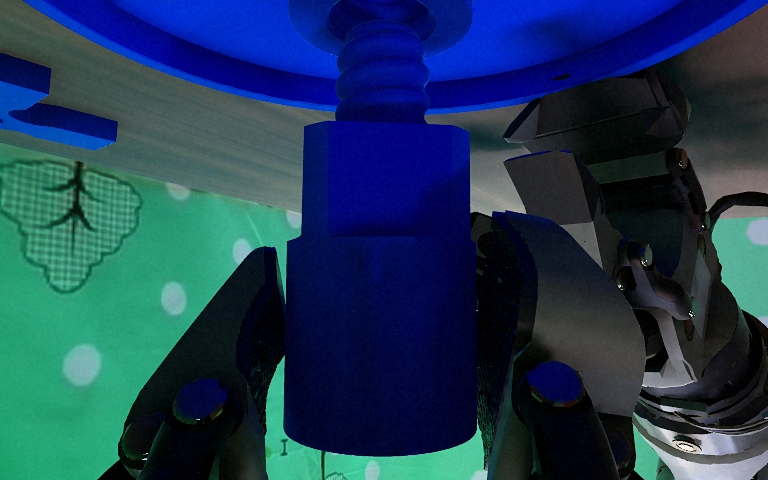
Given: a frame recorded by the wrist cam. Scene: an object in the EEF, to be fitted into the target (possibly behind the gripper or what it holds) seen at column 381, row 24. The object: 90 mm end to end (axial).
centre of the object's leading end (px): (382, 36)
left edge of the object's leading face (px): (345, 35)
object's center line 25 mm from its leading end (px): (382, 139)
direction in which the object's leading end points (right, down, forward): [0.01, -1.00, 0.07]
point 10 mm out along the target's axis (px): (380, 64)
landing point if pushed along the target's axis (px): (383, 23)
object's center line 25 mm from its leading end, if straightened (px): (379, 138)
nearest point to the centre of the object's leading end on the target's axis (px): (381, 37)

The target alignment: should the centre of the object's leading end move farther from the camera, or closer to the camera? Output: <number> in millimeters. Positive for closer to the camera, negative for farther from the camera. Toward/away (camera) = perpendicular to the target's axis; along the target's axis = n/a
-0.5

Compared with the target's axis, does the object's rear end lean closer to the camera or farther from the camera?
farther

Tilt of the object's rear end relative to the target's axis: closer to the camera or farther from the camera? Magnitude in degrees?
3° farther

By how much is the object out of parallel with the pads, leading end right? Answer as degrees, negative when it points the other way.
+1
